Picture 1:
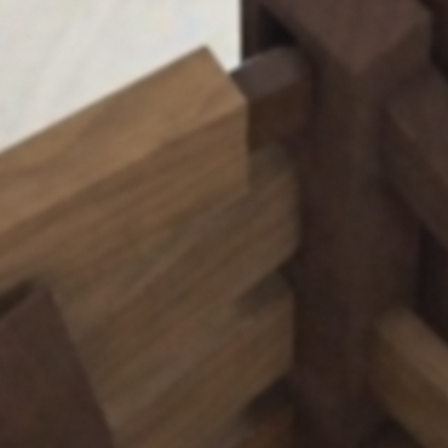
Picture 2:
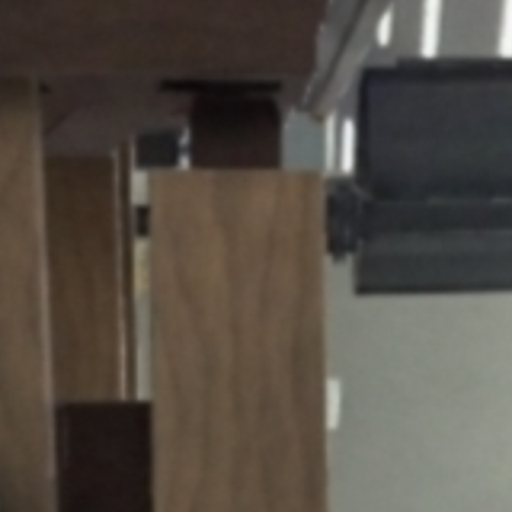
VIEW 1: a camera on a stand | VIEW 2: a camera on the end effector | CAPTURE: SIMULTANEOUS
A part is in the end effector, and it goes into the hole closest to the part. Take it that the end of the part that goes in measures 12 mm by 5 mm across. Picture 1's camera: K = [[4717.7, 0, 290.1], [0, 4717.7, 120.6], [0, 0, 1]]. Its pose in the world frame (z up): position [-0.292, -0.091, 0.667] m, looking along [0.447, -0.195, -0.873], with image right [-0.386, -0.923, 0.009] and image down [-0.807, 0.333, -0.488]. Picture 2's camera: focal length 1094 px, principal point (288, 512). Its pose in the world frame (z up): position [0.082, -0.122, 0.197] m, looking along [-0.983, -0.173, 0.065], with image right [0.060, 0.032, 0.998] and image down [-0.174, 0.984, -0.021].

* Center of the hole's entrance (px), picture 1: (277, 53)
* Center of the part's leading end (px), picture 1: (304, 78)
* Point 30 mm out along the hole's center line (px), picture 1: (80, 207)
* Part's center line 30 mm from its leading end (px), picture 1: (76, 199)
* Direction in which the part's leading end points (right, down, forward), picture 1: [0.85, -0.45, 0.26]
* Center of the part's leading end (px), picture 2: (234, 101)
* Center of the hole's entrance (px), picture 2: (218, 86)
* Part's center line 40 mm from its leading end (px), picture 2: (239, 409)
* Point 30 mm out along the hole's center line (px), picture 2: (222, 330)
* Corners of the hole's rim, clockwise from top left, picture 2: (158, 81), (277, 81), (275, 91), (160, 91)
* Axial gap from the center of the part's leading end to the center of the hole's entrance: 0.7 mm
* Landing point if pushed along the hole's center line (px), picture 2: (234, 95)
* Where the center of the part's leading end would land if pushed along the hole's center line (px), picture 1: (309, 74)
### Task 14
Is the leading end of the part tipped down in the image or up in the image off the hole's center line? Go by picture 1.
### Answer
Down
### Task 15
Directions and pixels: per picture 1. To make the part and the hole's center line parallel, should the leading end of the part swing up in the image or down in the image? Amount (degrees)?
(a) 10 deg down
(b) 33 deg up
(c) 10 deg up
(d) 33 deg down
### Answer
c
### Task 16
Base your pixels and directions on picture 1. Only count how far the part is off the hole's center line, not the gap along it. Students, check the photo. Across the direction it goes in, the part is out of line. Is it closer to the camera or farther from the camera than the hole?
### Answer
Closer
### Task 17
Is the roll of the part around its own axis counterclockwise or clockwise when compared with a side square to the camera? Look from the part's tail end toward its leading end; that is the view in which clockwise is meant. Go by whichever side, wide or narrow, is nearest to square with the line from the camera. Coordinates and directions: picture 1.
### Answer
Counterclockwise
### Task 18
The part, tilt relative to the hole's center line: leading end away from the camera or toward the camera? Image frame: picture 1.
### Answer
Toward
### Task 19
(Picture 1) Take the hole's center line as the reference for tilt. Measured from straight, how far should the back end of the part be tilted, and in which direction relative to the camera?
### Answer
4°, toward the camera
